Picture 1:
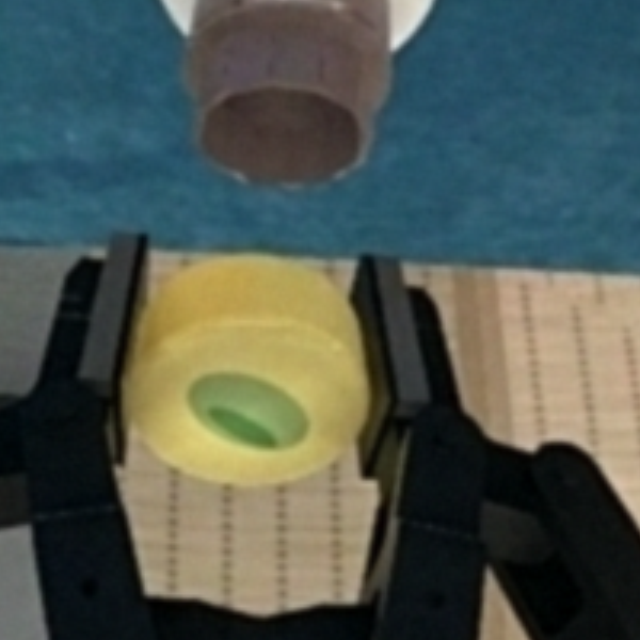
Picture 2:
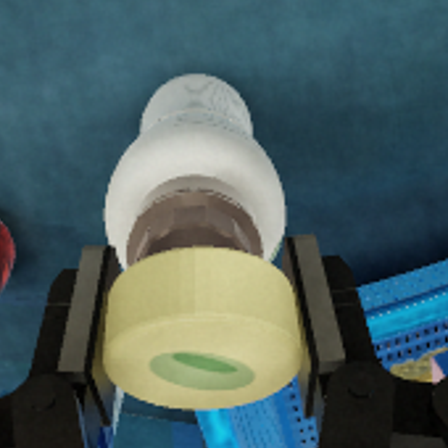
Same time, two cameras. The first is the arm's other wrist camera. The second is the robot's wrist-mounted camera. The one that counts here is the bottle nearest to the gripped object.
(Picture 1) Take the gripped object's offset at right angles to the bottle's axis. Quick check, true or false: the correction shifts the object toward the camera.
True
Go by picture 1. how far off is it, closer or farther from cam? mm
farther, 11.5 mm
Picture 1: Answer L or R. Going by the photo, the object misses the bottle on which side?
L
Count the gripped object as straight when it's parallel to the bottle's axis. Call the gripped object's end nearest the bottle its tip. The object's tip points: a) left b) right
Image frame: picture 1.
a
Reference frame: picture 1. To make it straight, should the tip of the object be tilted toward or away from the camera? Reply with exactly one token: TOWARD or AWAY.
TOWARD
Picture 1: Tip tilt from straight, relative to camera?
27° away from the camera.
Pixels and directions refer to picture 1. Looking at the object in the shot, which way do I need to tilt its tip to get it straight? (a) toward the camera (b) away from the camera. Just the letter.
a
